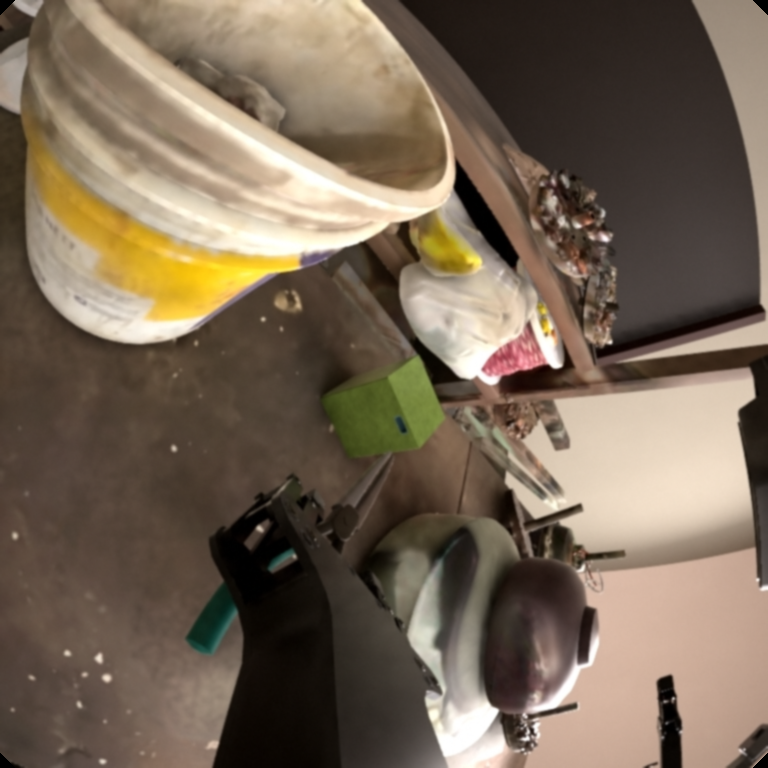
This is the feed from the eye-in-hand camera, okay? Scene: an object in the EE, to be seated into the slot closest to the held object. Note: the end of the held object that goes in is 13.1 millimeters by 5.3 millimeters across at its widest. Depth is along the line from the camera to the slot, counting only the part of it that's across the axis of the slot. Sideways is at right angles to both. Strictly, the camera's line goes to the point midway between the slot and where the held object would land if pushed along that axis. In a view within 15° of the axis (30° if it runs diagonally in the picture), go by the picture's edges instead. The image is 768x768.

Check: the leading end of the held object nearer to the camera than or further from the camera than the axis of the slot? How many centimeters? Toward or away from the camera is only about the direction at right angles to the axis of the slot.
further, 0.29 cm
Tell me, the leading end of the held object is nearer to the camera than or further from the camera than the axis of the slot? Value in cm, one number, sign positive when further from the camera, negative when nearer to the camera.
0.29
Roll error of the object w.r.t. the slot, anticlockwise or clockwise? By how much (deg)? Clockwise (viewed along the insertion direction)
anticlockwise, 8.6°
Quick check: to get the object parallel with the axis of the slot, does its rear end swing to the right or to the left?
left
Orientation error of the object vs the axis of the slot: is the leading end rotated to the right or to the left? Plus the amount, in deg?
left, 4.5°
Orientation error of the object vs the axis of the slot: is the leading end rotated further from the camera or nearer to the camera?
further
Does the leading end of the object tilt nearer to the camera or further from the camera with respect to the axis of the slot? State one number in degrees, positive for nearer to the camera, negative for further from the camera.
-14.1
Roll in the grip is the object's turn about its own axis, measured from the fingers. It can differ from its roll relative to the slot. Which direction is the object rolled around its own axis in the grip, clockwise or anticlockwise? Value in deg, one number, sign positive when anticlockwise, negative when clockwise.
-0.7
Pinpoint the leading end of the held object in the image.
(391, 454)
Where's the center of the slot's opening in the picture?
(401, 425)
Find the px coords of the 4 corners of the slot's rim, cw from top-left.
(394, 417), (400, 416), (407, 432), (401, 433)
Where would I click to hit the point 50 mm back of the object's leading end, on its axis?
(366, 489)
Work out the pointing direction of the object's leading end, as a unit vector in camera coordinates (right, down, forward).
[0.32, -0.27, 0.91]
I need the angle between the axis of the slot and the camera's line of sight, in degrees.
41.3°
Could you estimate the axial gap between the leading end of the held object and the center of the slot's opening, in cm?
2.66 cm
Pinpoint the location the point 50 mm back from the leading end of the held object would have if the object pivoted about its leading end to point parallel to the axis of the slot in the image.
(351, 494)
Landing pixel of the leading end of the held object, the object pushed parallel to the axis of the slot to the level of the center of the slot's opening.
(408, 436)
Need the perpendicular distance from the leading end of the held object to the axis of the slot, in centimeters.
1.05 cm
